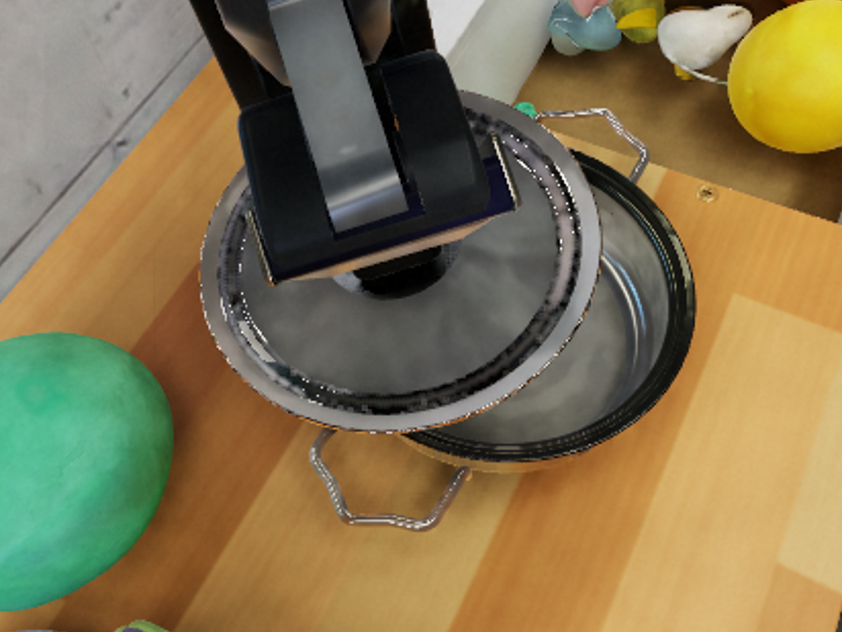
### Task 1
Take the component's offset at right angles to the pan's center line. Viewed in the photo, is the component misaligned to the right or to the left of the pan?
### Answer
Left
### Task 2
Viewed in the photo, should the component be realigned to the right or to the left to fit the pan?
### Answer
Right
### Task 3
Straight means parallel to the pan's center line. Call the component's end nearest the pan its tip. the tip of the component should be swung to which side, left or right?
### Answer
left
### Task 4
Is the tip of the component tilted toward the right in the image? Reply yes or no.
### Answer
yes
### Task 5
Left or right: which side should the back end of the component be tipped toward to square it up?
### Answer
Right
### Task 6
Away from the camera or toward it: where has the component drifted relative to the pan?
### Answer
Toward it
